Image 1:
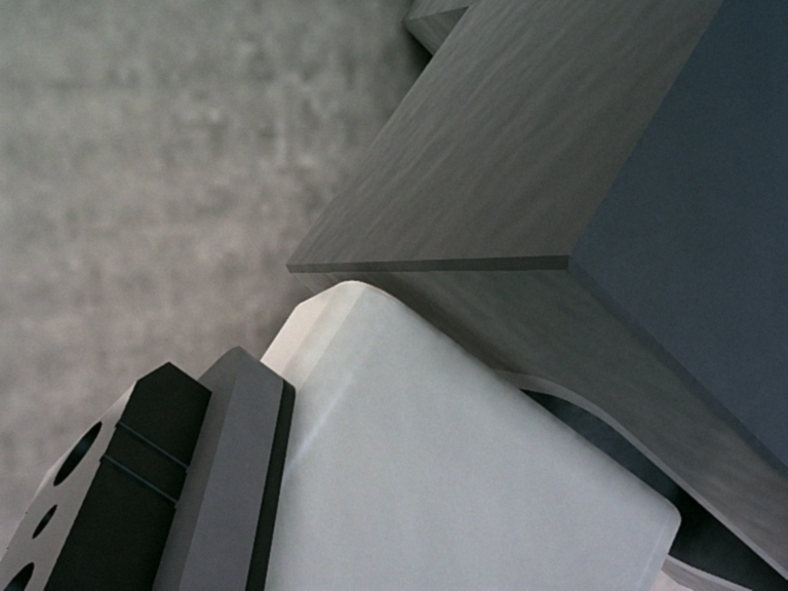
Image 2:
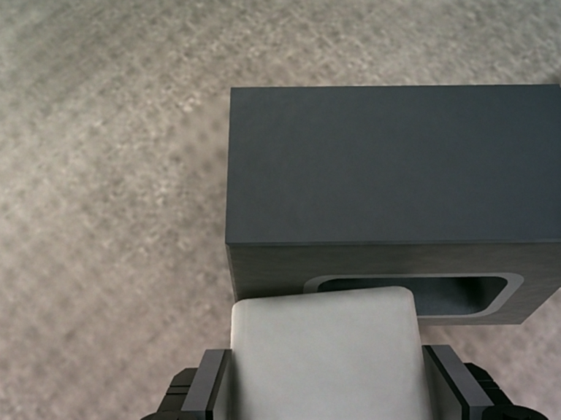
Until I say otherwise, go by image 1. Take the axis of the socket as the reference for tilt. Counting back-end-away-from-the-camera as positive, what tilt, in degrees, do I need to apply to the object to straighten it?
4 degrees
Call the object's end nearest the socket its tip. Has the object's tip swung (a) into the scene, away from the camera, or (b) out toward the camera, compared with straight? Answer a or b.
a
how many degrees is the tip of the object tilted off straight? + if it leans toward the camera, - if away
-4°
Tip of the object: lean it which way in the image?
Right
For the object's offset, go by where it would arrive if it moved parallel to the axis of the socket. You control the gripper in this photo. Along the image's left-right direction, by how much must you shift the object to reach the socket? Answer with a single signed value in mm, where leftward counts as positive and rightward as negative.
-21.1 mm
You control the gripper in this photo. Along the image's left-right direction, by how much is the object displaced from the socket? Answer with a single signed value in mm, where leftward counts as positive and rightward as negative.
+21.1 mm
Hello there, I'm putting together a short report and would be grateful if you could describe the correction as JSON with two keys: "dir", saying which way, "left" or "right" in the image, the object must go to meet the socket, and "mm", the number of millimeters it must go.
{"dir": "right", "mm": 21.1}
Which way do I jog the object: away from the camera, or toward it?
away
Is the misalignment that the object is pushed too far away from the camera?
No
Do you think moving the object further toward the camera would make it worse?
Yes
